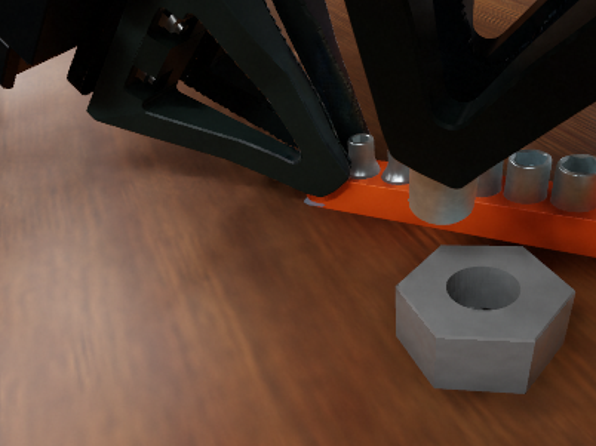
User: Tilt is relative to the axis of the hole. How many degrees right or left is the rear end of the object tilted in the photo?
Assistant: 4° right.

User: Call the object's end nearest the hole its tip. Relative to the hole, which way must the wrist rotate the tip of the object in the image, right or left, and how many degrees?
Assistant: Right, 4 degrees

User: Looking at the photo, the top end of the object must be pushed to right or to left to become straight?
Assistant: left

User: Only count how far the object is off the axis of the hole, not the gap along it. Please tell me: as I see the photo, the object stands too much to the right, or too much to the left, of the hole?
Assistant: Too much to the left

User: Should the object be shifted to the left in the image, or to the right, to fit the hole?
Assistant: It should be shifted to the right.

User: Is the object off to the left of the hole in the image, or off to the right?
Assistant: It's off to the left.

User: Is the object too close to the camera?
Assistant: No.

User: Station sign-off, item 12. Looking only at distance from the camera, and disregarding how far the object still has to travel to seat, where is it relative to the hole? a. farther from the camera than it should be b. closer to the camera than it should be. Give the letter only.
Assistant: a

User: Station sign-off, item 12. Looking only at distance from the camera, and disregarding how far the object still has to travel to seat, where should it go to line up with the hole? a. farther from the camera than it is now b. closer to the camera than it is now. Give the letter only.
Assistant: b

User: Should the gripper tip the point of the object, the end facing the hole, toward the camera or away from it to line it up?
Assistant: Toward the camera

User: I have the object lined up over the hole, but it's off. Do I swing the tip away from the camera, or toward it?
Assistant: Toward the camera.

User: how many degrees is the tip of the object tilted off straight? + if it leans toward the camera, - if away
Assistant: -16°
